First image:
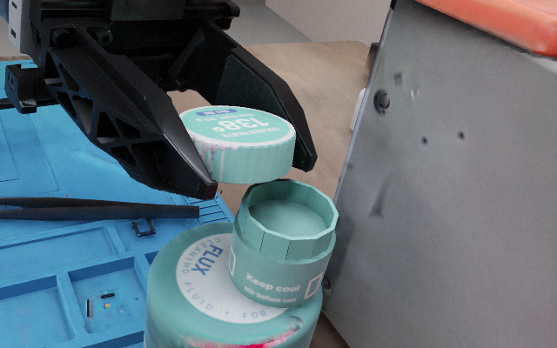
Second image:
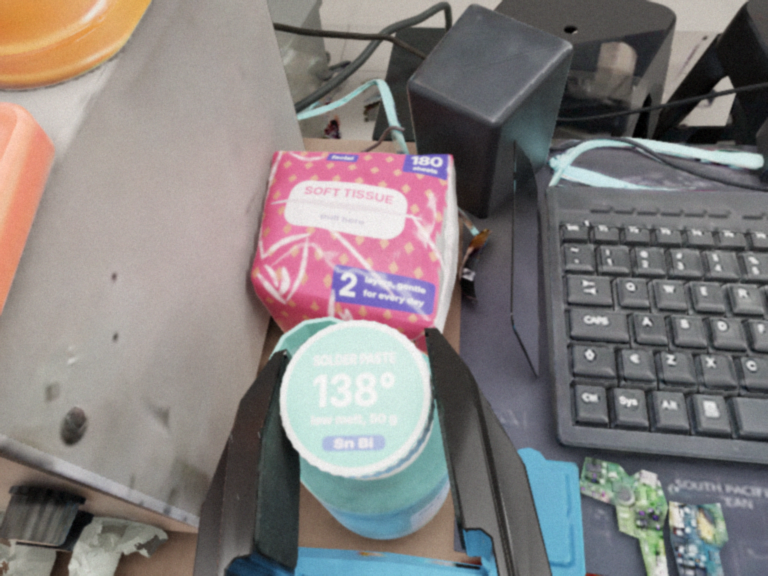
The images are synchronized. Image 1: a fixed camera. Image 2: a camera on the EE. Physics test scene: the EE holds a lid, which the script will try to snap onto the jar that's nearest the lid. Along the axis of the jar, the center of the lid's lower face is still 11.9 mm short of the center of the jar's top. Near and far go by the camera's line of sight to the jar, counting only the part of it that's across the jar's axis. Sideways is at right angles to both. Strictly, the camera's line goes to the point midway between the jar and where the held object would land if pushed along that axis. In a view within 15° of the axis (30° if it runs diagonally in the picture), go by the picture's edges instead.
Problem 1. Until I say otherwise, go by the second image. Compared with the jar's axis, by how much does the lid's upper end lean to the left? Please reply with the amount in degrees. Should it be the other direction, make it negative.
8
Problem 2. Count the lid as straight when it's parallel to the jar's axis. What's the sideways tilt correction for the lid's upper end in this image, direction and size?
Right, 8°
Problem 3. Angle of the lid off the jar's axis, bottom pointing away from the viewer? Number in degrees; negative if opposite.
9
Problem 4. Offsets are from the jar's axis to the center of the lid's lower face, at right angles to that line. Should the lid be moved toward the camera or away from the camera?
away from the camera
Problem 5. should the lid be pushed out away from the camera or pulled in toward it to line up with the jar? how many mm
pushed out away from the camera, 20 mm
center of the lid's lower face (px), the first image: [232, 159]
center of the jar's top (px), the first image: [290, 207]
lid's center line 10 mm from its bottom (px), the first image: [235, 130]
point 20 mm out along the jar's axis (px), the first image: [302, 156]
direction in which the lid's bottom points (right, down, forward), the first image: [-0.11, 0.91, 0.39]
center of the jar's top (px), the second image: [321, 363]
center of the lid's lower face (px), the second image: [362, 401]
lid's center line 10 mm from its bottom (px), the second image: [355, 395]
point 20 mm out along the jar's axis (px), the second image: [308, 333]
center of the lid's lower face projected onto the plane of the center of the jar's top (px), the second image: [367, 415]
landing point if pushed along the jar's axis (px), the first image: [228, 189]
